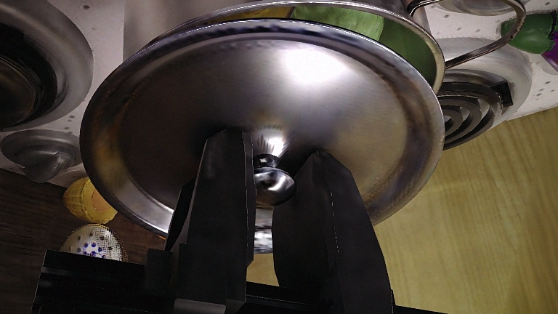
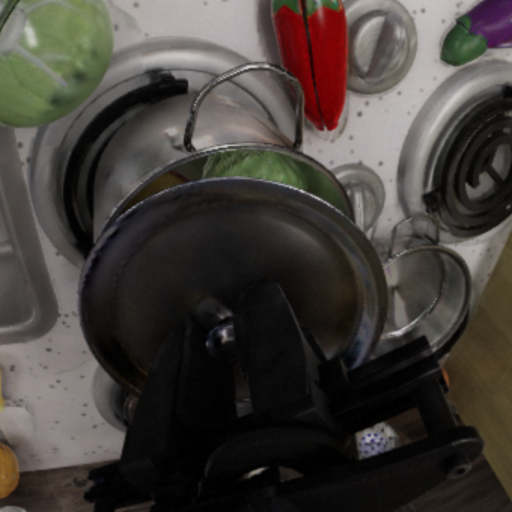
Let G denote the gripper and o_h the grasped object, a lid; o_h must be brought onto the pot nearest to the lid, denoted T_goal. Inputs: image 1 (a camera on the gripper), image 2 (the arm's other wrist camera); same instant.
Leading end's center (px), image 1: (264, 149)
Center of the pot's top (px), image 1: (282, 104)
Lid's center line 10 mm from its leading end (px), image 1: (265, 178)
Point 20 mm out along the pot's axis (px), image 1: (289, 168)
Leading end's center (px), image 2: (232, 316)
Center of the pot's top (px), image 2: (231, 274)
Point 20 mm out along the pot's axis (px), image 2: (250, 316)
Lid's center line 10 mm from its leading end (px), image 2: (232, 337)
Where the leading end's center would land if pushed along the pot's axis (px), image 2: (221, 288)
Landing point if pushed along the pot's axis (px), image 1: (260, 105)
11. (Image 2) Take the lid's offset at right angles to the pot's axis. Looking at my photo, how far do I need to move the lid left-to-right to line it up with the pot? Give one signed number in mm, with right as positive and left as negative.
+5.0 mm
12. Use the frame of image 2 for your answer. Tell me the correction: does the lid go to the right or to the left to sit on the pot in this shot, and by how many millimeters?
To the right, 5.0 millimeters
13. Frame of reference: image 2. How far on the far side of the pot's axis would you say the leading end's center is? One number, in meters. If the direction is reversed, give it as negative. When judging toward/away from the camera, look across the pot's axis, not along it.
0.0039
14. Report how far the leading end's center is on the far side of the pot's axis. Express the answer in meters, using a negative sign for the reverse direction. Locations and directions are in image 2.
0.0039
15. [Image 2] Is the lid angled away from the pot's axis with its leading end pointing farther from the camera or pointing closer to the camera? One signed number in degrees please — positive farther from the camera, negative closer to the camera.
11
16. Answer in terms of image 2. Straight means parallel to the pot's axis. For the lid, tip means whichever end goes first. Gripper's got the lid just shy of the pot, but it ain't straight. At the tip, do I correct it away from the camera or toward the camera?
Toward
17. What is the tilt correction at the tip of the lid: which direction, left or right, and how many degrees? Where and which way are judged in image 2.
Left, 13°
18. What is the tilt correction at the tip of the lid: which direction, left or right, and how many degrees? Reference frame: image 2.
Left, 13°
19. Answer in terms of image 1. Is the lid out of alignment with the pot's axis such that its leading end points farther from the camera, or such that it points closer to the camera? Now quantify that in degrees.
17° farther
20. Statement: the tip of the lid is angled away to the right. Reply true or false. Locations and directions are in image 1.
true
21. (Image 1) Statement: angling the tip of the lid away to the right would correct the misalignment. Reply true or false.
false
